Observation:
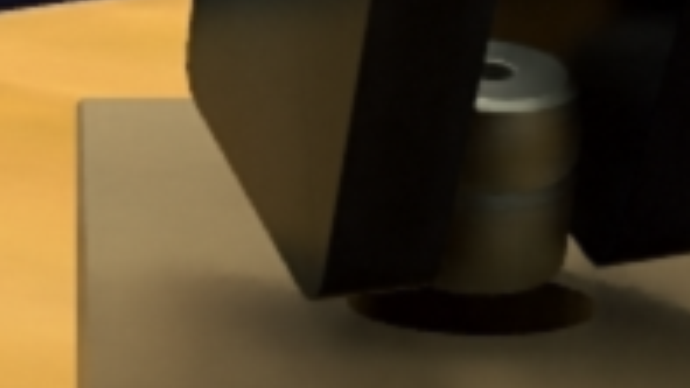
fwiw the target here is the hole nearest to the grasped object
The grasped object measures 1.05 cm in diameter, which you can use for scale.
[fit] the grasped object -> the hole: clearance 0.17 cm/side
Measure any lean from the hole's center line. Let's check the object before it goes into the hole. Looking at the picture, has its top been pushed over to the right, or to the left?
Right

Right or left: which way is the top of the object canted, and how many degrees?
Right, 3.4 degrees

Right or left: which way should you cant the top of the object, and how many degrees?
Left, 3.4 degrees

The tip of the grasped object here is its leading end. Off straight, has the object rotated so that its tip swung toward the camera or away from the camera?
Away from the camera
